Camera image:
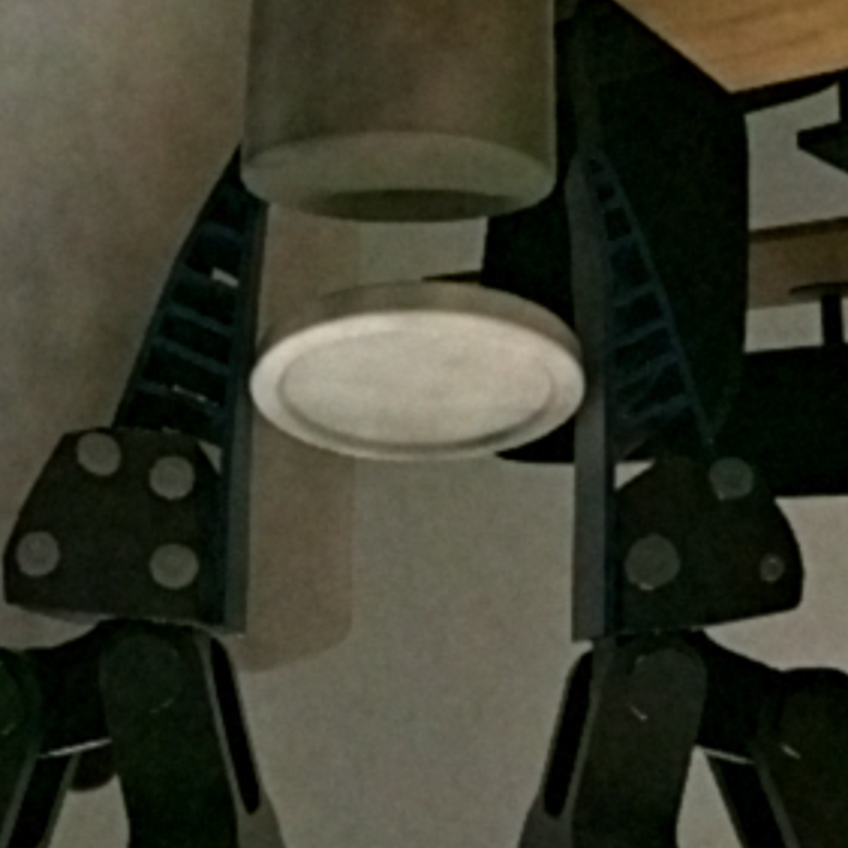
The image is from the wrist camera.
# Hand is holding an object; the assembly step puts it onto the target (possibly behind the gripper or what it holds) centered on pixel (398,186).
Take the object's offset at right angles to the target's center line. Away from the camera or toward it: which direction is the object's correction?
Toward the camera.

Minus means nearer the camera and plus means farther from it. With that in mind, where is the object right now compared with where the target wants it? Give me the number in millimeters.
+10 mm

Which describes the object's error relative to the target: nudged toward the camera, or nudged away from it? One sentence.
It's nudged away from the camera.

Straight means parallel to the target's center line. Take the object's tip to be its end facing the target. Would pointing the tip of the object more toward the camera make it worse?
No

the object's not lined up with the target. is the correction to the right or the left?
to the left

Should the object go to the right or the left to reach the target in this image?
The left
